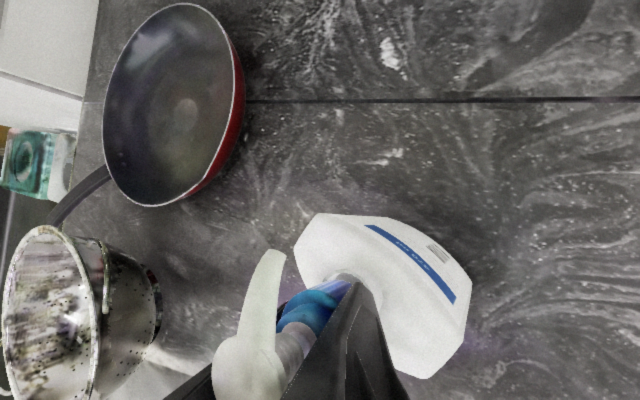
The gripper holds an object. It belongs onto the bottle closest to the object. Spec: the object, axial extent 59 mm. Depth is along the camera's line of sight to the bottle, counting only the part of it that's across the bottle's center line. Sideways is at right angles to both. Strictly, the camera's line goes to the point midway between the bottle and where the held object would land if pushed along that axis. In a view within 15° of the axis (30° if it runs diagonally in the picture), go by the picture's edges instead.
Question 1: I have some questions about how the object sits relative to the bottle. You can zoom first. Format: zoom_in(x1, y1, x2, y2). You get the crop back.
zoom_in(160, 150, 410, 400)
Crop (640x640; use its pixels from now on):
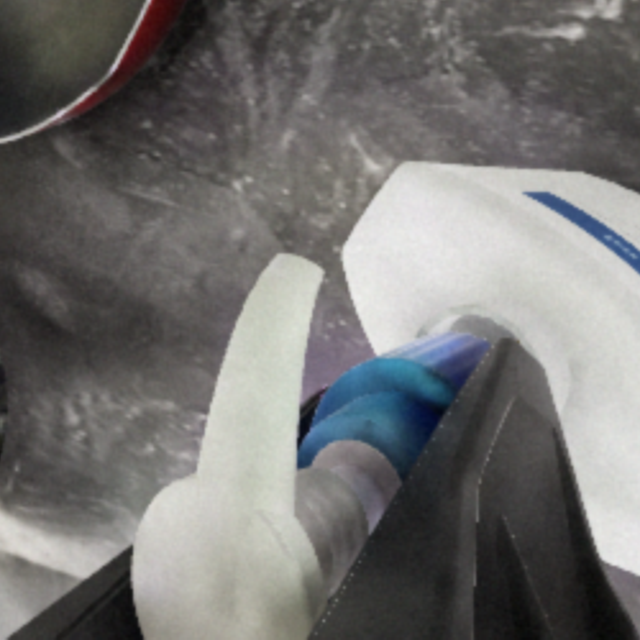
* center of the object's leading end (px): (458,425)
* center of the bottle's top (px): (471,383)
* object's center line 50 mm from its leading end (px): (263,556)
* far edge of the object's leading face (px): (389,465)
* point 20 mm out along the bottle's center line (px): (417,413)
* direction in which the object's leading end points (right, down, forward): [0.46, 0.06, 0.88]
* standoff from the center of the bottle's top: 7.4 mm
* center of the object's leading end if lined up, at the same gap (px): (453,393)
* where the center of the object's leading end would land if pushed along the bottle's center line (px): (476,413)
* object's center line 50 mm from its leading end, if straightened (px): (261,552)

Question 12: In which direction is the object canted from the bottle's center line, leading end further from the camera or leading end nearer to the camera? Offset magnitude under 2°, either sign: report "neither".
neither
